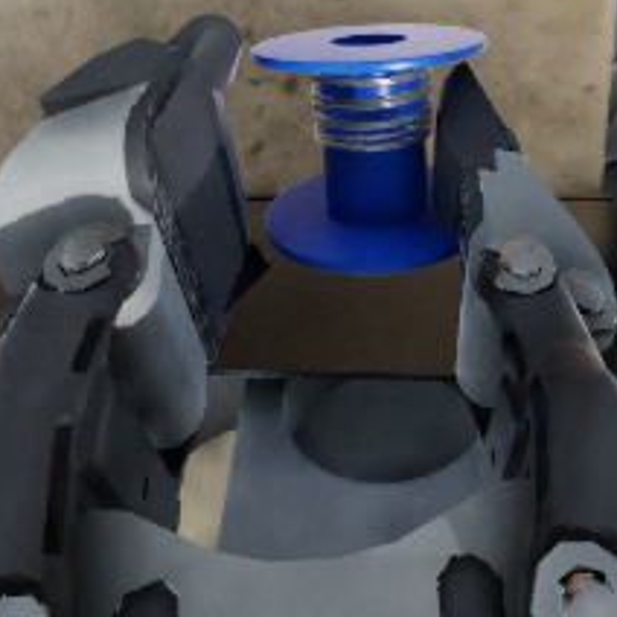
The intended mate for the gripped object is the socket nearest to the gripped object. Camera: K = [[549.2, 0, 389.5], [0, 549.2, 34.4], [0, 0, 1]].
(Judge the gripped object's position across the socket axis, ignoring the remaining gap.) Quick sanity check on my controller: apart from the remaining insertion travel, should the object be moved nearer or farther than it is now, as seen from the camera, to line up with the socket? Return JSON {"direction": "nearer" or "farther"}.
{"direction": "farther"}
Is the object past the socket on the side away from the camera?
No
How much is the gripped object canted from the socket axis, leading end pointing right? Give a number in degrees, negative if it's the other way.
0
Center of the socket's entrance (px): (386, 387)
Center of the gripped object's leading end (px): (378, 212)
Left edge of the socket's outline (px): (282, 394)
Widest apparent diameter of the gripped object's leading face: 225 px
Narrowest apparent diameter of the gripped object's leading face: 106 px
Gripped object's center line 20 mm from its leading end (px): (373, 123)
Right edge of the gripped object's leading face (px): (487, 205)
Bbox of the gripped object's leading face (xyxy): [265, 169, 490, 276]
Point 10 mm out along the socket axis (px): (384, 349)
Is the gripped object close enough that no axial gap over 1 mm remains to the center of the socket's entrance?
No
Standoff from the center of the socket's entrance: 49 mm
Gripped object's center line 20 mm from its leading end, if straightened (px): (373, 122)
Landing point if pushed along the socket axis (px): (388, 417)
